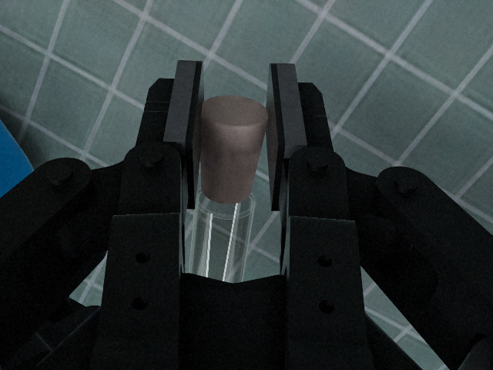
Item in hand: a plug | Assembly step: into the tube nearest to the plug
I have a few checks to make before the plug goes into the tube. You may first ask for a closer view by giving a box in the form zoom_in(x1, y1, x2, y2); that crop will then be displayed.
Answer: zoom_in(160, 90, 320, 250)
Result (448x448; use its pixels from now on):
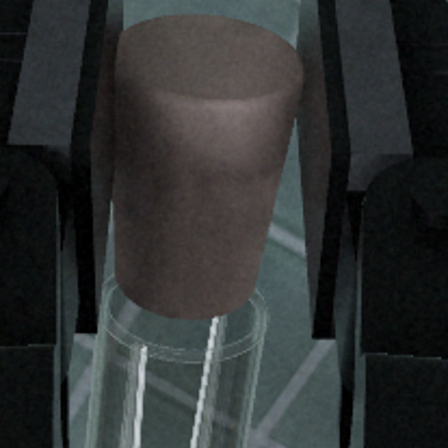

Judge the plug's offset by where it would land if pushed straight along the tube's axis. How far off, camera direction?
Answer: 2 mm too close to the camera.

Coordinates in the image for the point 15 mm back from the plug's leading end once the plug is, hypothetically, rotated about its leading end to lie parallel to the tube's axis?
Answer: (199, 159)

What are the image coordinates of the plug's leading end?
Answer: (184, 280)

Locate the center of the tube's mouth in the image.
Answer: (183, 304)

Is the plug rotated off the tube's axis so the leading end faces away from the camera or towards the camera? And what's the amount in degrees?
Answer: 3° away

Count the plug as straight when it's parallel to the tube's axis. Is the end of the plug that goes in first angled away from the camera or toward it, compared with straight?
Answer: away

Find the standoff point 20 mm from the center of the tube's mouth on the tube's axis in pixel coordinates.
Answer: (203, 146)

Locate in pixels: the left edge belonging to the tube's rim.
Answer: (108, 295)

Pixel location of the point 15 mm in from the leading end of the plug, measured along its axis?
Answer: (197, 163)

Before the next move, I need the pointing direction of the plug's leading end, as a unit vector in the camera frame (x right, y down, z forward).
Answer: [-0.11, 0.82, 0.57]

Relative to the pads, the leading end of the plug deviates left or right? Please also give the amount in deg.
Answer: 4° left
